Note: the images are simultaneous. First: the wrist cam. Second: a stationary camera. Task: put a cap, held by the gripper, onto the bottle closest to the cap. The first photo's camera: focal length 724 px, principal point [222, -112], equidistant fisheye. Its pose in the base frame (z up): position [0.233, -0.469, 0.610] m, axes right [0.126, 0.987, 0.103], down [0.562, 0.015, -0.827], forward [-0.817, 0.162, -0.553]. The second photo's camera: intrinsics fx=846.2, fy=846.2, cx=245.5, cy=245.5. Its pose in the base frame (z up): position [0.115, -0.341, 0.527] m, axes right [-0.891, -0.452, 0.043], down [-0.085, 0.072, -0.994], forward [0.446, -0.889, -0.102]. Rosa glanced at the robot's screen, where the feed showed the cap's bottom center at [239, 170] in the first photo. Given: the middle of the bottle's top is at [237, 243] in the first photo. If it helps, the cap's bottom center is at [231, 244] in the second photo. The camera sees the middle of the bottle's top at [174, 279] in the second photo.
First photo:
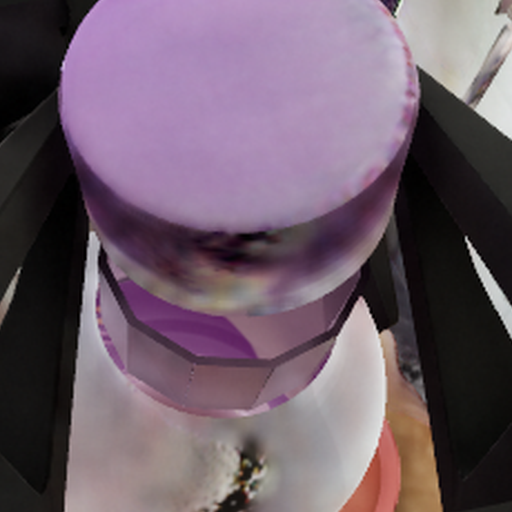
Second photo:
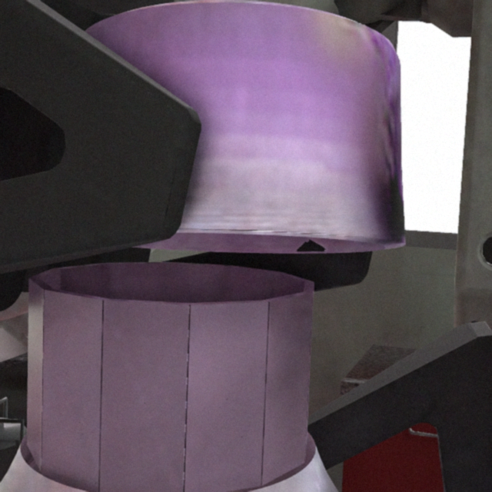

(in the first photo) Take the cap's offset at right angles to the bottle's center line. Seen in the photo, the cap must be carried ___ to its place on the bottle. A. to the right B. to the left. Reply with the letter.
A
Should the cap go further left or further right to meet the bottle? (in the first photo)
right
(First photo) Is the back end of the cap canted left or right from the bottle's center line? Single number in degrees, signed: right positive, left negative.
-6
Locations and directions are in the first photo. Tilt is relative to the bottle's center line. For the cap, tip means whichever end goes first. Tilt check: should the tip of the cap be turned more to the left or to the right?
left
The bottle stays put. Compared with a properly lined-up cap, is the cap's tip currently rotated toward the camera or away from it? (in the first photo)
The tip is rotated 7° away from the camera.
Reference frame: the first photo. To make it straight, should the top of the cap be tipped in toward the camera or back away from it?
It should be tipped 7 degrees back away from the camera.
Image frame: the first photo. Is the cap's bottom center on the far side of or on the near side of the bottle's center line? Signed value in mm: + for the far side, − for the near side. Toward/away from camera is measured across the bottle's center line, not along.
9.7
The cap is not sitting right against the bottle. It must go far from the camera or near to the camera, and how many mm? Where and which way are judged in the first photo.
Near to the camera, by 9.7 mm.
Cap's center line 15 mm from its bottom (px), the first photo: [239, 120]
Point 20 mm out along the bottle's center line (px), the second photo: [179, 145]
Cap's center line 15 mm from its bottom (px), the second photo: [234, 140]
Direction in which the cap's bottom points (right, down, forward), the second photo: [-0.03, 1.00, -0.06]
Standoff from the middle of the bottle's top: 6.1 mm
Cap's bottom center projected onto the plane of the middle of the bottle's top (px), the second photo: [229, 287]
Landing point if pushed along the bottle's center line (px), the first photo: [235, 190]
